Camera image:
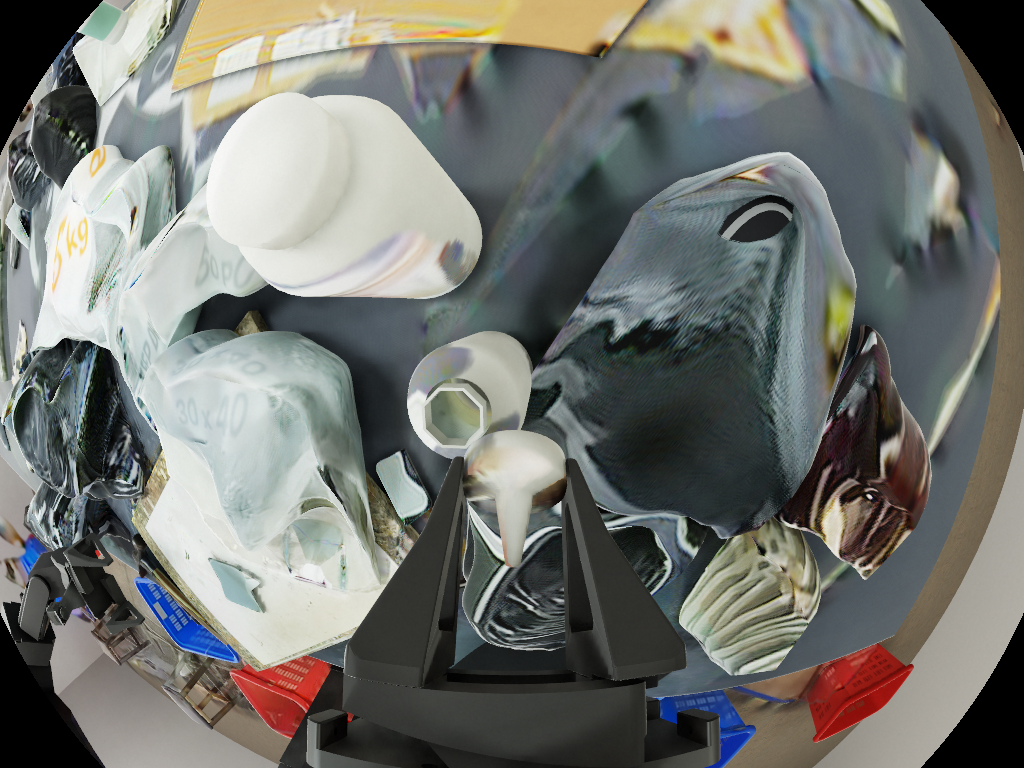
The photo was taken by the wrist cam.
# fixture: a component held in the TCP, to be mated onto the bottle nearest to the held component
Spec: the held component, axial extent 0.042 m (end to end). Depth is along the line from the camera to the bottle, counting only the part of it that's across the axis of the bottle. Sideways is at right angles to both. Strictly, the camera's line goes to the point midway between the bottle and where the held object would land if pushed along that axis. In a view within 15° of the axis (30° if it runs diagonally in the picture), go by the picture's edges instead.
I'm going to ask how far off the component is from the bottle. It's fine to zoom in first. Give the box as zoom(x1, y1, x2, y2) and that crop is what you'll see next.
zoom(360, 280, 690, 610)
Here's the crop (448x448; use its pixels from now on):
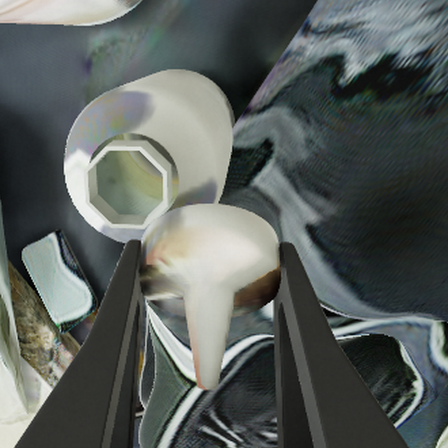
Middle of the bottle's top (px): (125, 188)
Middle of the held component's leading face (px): (210, 245)
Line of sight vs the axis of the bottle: 22°
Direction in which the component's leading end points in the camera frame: [0.02, -0.67, 0.74]
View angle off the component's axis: 54°
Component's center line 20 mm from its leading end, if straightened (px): (203, 278)
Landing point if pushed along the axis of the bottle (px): (218, 203)

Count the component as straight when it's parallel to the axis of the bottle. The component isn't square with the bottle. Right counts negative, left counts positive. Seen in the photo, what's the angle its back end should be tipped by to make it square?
16°

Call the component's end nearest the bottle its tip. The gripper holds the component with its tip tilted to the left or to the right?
The tip is tilted to the left.

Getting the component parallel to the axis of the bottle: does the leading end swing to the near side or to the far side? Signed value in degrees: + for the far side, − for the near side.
+27

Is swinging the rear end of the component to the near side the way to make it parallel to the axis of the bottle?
Yes
